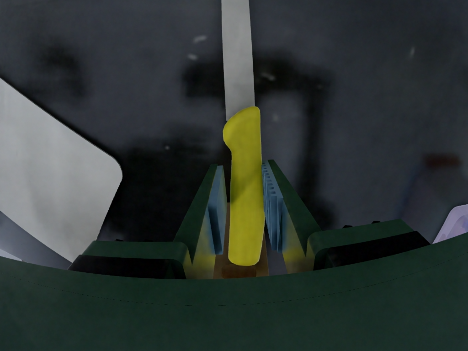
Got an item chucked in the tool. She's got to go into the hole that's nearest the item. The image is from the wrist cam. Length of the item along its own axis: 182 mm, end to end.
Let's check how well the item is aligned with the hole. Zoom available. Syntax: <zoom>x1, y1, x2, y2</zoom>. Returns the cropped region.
<zoom>150, 110, 340, 300</zoom>
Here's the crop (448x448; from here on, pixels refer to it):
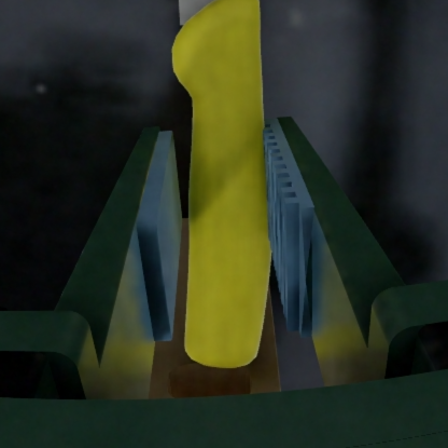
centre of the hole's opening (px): (209, 383)
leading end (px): (224, 363)
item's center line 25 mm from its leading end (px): (225, 286)
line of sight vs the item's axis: 49°
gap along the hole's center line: 8.5 mm
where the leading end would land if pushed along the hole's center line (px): (224, 381)
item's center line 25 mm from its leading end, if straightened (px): (222, 299)
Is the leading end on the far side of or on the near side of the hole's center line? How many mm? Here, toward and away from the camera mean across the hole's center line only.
0.4 mm to the far side
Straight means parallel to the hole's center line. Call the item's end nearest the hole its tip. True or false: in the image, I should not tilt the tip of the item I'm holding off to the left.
True
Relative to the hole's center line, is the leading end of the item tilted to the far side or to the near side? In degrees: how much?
12° to the near side
